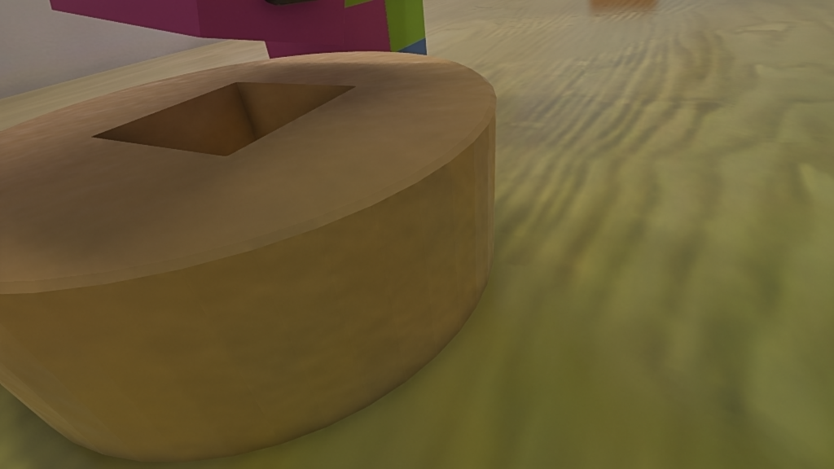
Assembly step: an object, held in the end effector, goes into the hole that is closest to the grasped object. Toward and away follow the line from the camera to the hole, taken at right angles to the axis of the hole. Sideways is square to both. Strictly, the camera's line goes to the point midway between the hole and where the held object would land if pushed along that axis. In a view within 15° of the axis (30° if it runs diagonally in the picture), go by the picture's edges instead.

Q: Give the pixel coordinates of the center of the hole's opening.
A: (232, 109)
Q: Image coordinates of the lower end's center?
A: (214, 29)
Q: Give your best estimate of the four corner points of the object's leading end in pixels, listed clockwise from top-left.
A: (50, 9), (222, 24), (344, 45), (200, 37)
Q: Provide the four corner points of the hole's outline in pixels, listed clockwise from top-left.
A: (89, 137), (236, 81), (357, 86), (226, 156)
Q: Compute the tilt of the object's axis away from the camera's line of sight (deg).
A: 87°
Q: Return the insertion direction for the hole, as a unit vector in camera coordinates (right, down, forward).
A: [0.10, 0.81, 0.58]
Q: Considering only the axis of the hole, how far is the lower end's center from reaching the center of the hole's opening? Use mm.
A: 12 mm
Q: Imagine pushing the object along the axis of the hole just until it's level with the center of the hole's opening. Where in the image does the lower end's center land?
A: (239, 101)
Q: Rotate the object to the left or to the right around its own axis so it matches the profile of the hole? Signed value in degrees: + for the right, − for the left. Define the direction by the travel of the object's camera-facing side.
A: 0
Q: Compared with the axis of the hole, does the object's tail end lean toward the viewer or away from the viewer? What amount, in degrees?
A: Away, 2°
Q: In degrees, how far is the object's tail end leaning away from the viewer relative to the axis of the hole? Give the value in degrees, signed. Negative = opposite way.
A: 2
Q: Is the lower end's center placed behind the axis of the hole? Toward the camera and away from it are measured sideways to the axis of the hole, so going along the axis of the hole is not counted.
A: Yes
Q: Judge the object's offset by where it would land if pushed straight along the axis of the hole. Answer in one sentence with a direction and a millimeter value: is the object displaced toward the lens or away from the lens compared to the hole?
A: It is displaced 5 mm away from the lens.
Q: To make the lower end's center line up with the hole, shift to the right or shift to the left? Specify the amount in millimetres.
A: Left, 2 mm
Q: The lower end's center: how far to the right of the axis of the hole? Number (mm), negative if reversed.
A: 2
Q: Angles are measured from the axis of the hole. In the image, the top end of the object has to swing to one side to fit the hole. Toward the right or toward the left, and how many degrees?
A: Toward the left, 15°
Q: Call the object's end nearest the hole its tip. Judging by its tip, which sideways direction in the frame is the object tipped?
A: Left
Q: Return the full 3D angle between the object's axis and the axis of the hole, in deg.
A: 15°
